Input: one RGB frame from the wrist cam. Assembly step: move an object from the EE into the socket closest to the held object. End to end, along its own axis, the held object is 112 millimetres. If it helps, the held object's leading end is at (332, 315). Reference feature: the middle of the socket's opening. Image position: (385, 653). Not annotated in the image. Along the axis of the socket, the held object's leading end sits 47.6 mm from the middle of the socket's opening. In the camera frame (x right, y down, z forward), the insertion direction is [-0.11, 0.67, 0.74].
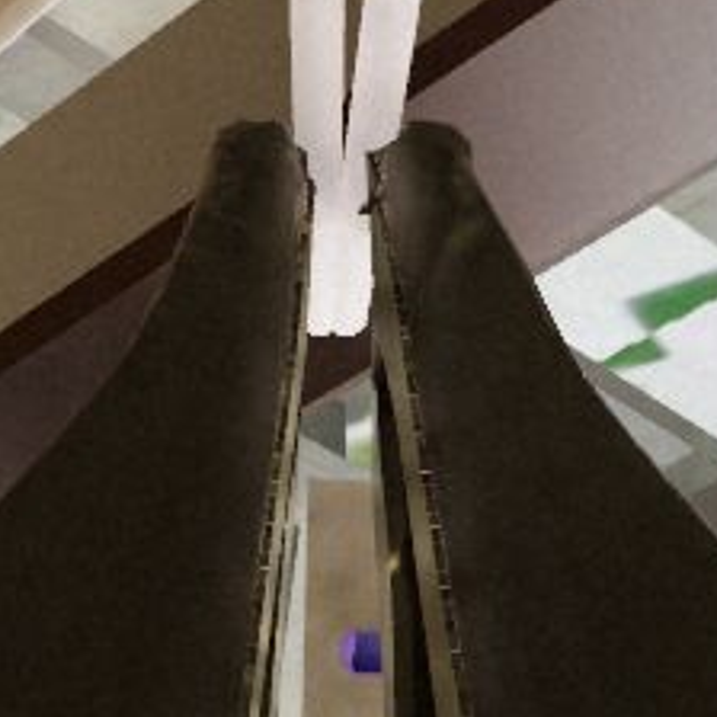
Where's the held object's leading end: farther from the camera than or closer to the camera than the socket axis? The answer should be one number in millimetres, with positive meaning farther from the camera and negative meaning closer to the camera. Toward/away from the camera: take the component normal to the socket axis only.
-1.4
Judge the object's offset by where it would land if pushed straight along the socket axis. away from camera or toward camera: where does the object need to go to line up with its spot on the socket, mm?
away from camera, 1.4 mm
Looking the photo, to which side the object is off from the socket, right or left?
Left
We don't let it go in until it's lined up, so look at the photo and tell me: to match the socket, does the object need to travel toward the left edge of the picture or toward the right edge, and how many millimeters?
Toward the right edge, 8.3 mm
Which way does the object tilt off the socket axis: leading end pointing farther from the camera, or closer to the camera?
farther
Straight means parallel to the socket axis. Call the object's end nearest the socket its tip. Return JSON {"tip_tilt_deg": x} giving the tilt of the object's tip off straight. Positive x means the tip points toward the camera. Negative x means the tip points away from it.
{"tip_tilt_deg": -18}
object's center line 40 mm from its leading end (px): (348, 85)
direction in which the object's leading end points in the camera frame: [-0.06, 0.41, 0.91]
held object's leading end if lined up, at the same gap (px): (447, 319)
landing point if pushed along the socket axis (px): (287, 651)
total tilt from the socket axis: 18 degrees
